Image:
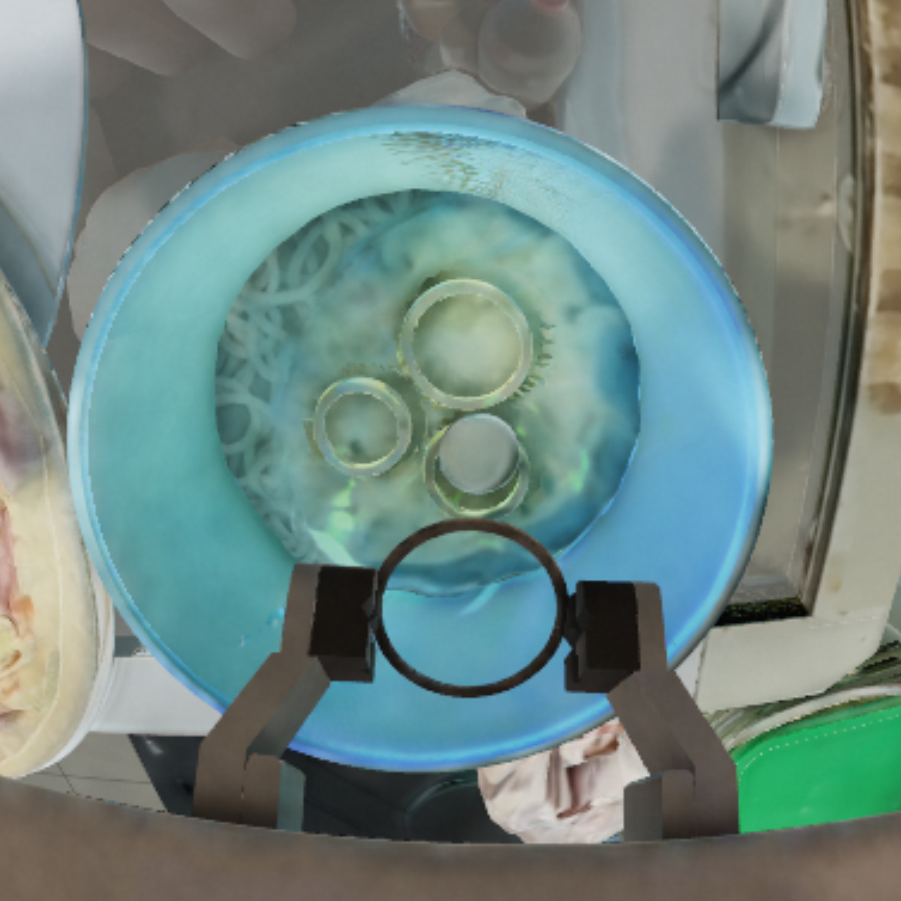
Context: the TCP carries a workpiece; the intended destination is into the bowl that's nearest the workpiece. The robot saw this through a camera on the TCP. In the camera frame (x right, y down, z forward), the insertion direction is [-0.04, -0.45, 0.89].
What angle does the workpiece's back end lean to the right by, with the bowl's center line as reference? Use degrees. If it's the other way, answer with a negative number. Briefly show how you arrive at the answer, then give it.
Leading end at (469, 610)
10 mm back along its center line: (471, 634)
If it were straight, that would be at (470, 640)
The difference has a component of 0.2 px to the left
At about 5.51 px/mm, that's 0.2 / 5.51 = 0.0 mm
Its back end leans asin(0.0 / 10) = 0° that way
Answer: 0
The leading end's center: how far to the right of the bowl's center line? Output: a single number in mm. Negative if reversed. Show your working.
Leading end at (469, 610), bowl at (409, 505)
Gap along the axis ≈ 21.3 mm
Pushed straight in, it lands at (467, 558)
Its miss has a component of 60.0 px to the right
Scale that way ≈ 4.56 px/mm
Offset = 60.0 / 4.56 = 13.2 mm
Answer: 13.2
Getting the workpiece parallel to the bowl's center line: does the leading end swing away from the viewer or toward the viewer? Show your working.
If it were straight, the workpiece would be seen about 33° from end-on
It's seen about 26° from end-on
Its back end leans 33 - 26 = 7° toward the viewer, so its leading end points away from the viewer
Answer: Toward
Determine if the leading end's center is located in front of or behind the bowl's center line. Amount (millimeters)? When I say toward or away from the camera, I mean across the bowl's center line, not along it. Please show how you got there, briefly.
Leading end at (469, 610), bowl at (409, 505)
Gap along the axis ≈ 21.3 mm
Pushed straight in, it lands at (467, 558)
Its miss has a component of 50.5 px away from the viewer
Scale that way ≈ 4.1 px/mm
Offset = 50.5 / 4.1 = 12.3 mm
Answer: Behind, 12.3 mm
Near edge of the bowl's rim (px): (426, 124)
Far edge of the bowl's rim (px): (407, 762)
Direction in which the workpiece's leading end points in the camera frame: [-0.04, -0.34, 0.94]
